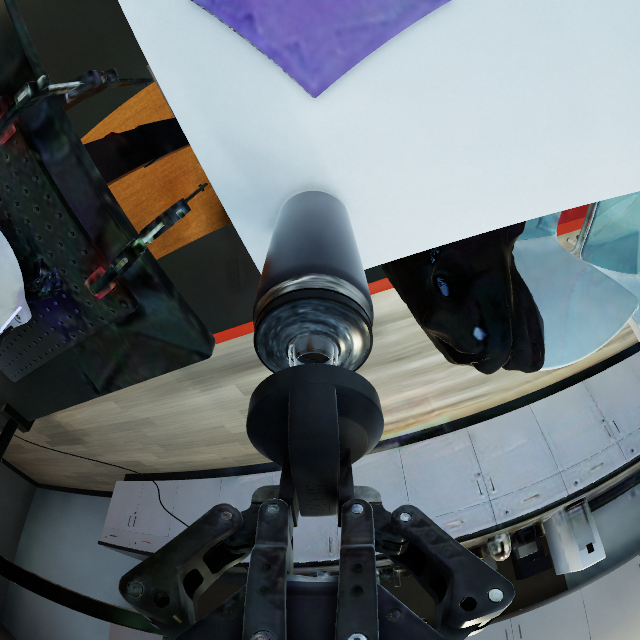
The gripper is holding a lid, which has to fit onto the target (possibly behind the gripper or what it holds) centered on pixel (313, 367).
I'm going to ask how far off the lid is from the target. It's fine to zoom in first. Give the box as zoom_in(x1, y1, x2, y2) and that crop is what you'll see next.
zoom_in(190, 320, 430, 560)
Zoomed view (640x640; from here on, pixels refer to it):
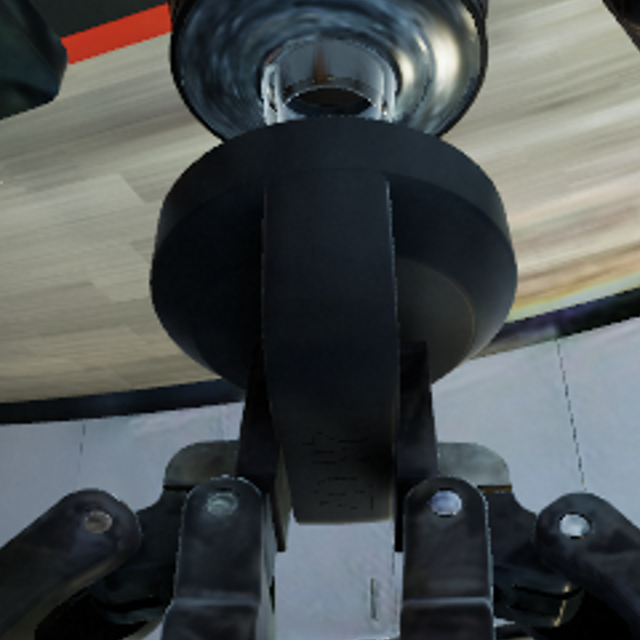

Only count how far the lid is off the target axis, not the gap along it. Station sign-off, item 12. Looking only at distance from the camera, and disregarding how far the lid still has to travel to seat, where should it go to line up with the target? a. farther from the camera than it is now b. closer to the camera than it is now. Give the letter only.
b

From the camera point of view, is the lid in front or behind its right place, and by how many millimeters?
Behind, 13.3 mm

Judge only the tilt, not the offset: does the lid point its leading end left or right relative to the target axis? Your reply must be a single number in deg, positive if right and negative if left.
-1

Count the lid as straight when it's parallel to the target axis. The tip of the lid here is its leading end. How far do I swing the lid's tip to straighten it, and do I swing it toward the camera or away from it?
7°, toward the camera

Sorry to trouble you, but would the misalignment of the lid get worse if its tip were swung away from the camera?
Yes

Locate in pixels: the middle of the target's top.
(329, 125)

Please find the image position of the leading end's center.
(332, 248)

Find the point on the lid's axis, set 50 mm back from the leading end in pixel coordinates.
(339, 454)

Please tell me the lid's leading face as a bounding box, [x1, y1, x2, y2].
[157, 114, 506, 346]

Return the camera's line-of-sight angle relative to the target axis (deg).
47°

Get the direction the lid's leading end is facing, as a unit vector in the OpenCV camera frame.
[-0.03, -0.53, 0.85]

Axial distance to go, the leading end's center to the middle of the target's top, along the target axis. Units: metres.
0.0240 m

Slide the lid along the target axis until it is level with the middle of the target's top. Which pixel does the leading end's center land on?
(332, 163)
